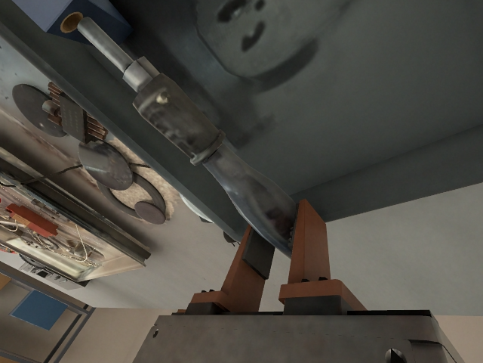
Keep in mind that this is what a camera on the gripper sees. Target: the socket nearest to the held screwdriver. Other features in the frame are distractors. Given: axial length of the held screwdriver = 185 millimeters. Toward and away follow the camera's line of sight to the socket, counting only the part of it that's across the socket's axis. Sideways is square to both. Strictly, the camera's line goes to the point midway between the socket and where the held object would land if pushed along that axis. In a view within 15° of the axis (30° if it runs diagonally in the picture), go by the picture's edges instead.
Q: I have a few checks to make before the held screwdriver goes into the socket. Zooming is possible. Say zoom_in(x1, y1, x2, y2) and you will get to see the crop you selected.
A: zoom_in(40, 0, 140, 100)
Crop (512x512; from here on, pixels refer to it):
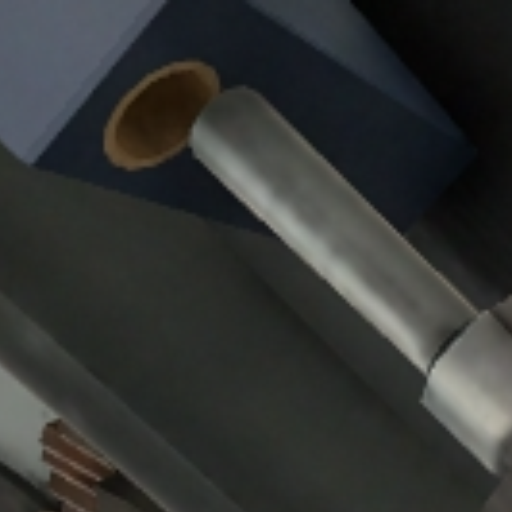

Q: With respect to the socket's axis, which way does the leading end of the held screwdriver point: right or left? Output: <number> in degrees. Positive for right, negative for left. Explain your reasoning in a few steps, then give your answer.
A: Leading end at (219, 117)
20 mm back along its center line: (419, 322)
If it were straight, that would be at (415, 325)
The difference has a component of 4.5 px right
At about 10.77 px/mm, that's 4.5 / 10.77 = 0.4 mm
Its rear end leans asin(0.4 / 20) = 1° that way, so its leading end points left
Answer: -1

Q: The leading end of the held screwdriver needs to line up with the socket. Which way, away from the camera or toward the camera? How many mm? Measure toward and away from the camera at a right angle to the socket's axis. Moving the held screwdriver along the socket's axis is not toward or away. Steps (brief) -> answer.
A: Leading end at (219, 117), socket at (163, 116)
Gap along the axis ≈ 0.7 mm
Pushed straight in, it lands at (211, 109)
Its miss has a component of 26.8 px away from the camera
Scale that way ≈ 6.89 px/mm
Offset = 26.8 / 6.89 = 3.9 mm
Answer: Toward, 3.9 mm

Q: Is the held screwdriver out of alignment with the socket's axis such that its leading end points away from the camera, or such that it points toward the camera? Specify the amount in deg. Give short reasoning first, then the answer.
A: If it were straight, the held screwdriver would be seen about 67° from end-on
It's seen about 67° from end-on
Its rear end leans 67 - 67 = 0°
Answer: 0 deg
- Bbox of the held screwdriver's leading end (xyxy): [183, 81, 254, 152]
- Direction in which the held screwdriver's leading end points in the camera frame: [-0.64, -0.66, -0.40]
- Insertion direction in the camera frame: [-0.63, -0.67, -0.39]
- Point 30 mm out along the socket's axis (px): (464, 428)
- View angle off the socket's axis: 66 deg
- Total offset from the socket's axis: 5.1 mm
